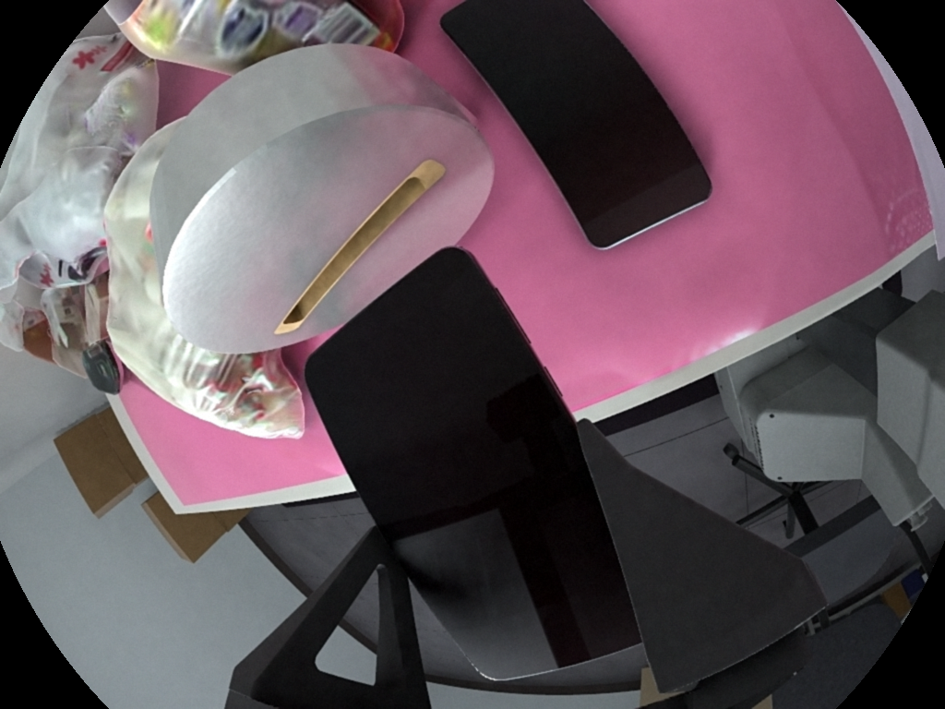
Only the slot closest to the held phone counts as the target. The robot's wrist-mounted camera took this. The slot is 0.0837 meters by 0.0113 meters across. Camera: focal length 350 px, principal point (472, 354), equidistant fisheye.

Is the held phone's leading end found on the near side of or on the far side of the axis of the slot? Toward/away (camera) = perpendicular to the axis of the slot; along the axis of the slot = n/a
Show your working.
Leading end at (371, 306), slot at (343, 260)
Gap along the axis ≈ 20.3 mm
Pushed straight in, it lands at (347, 262)
Its miss has a component of 3.4 px to the far side
Scale that way ≈ 1.23 px/mm
Offset = 3.4 / 1.23 = 2.8 mm
Final answer: Far side
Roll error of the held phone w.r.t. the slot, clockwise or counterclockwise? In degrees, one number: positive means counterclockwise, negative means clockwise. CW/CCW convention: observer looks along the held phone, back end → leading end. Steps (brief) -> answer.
Across its leading end, its midline runs from (309, 358) to (452, 244)
Matched to the slot, that would run from (321, 358) to (442, 238)
So it's rolled about 11° clockwise
Final answer: -11
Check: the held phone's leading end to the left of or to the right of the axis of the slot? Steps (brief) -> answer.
Leading end at (371, 306), slot at (343, 260)
Gap along the axis ≈ 20.3 mm
Pushed straight in, it lands at (347, 262)
Its miss has a component of 3.0 px right
Scale that way ≈ 2.69 px/mm
Offset = 3.0 / 2.69 = 1.1 mm
Final answer: Right
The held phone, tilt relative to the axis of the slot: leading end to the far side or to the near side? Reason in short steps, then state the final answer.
If it were straight, the held phone would be seen about 71° from end-on
It's seen about 65° from end-on
Its back end leans 71 - 65 = 6° to the near side, so its leading end points to the far side
Final answer: Far side
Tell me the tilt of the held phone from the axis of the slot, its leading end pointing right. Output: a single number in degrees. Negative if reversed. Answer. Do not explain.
3
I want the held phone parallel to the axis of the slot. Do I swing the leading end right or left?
Left
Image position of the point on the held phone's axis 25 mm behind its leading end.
(401, 366)
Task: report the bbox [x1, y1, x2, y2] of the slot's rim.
[281, 175, 431, 324]
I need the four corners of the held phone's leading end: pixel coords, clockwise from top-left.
(302, 358), (448, 240), (457, 247), (315, 358)
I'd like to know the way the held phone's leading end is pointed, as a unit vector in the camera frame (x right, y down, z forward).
[-0.49, -0.85, 0.18]
